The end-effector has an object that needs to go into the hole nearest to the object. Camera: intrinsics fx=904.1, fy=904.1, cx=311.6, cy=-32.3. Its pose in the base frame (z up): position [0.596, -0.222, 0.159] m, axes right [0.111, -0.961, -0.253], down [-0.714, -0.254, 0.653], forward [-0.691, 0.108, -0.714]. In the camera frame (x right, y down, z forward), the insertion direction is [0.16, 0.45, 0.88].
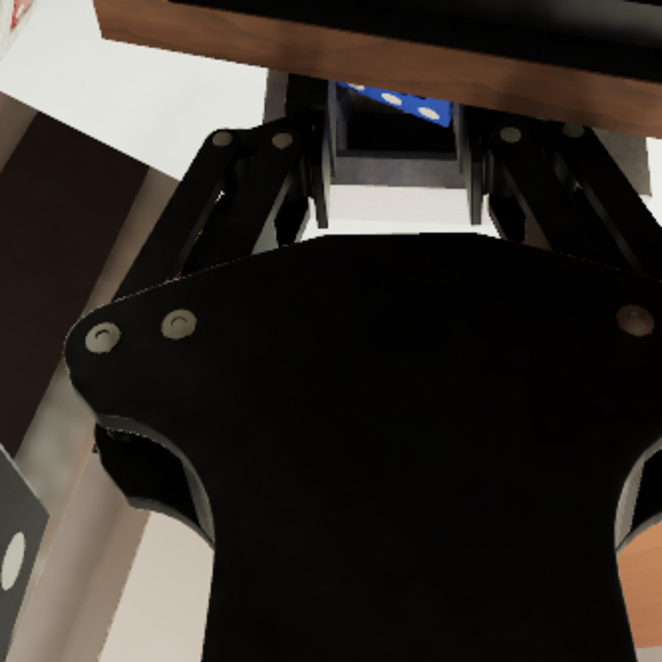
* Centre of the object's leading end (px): (401, 86)
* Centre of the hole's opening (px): (402, 120)
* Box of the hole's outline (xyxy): [337, 90, 469, 152]
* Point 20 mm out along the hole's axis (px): (395, 89)
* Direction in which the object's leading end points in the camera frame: [0.09, 0.50, 0.86]
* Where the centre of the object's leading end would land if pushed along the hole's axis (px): (402, 91)
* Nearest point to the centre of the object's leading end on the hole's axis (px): (401, 115)
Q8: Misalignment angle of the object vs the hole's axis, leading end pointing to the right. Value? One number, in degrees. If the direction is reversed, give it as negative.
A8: -4
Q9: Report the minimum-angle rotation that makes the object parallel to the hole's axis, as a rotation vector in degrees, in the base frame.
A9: [0, -4, 3]
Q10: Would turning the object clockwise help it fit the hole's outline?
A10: No.
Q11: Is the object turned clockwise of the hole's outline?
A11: Yes.
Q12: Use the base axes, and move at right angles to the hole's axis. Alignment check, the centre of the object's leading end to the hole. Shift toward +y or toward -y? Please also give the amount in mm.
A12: -y, 1.5 mm
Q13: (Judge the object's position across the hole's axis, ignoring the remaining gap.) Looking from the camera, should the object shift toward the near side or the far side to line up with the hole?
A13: Near side
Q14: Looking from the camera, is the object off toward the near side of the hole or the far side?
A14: Far side
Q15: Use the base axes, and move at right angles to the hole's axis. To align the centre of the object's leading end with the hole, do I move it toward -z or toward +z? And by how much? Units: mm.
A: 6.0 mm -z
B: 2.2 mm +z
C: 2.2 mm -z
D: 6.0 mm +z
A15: D
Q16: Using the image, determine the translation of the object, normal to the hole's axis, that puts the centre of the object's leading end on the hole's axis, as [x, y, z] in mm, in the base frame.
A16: [-2.2, -1.5, 6.0]
